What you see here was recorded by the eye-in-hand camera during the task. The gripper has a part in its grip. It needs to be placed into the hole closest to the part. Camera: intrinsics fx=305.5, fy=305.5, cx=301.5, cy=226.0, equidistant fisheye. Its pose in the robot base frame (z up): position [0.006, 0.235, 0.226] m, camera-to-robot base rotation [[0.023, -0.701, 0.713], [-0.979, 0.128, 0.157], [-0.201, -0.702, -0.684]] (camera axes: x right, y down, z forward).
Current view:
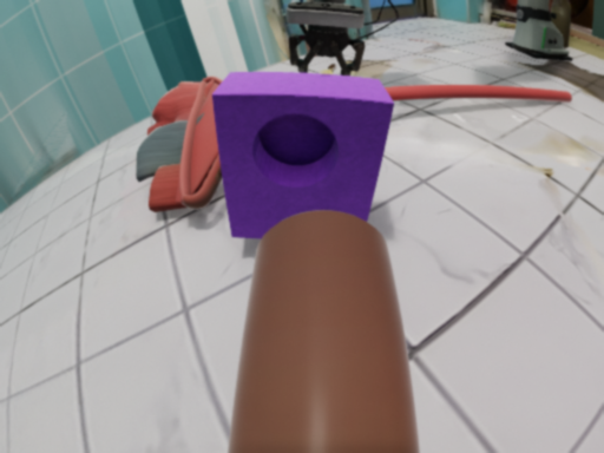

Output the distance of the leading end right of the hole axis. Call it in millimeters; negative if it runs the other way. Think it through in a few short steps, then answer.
Leading end at [322, 256], hole at [295, 153]
Gap along the axis ≈ 104.6 mm
Pushed straight in, it lands at [318, 148]
Its miss has a component of 23.1 px right
Scale that way ≈ 1.33 px/mm
Offset = 23.1 / 1.33 = 17.4 mm
Final answer: 17.4
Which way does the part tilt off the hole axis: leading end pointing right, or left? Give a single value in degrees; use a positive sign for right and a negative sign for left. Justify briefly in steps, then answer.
Leading end at [322, 256]
50 mm back along its center line: [323, 353]
If it were straight, that would be at [324, 353]
The difference has a component of 0.6 px left
At about 2.55 px/mm, that's 0.6 / 2.55 = 0.2 mm
Its tail end leans asin(0.2 / 50) = 0° that way
Final answer: 0
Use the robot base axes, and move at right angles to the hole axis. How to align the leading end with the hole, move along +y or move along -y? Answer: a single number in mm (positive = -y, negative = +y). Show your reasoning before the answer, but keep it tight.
Move right ≈ -17.3 mm, along [0.00, -0.98, -0.21]
Move farther from the camera ≈ 4.9 mm, along [0.00, 0.21, -0.98]
y: -17.3 × -0.98 + 4.9 × 0.21 = 18.0 mm
Final answer: -18.0
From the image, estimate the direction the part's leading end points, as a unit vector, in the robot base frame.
[1.00, 0.00, -0.02]
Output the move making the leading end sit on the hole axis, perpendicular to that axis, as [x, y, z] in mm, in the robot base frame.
[0.0, 18.0, -1.2]
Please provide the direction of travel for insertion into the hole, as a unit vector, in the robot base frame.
[1.00, 0.00, 0.00]
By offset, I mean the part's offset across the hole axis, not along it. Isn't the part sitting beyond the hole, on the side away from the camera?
No
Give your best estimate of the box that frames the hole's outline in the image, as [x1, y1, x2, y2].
[252, 113, 338, 187]
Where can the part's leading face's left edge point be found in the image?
[259, 255]
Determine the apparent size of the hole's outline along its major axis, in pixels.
86 px
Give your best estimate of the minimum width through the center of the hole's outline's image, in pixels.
73 px
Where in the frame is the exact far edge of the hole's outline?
[295, 187]
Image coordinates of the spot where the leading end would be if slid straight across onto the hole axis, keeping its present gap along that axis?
[287, 262]
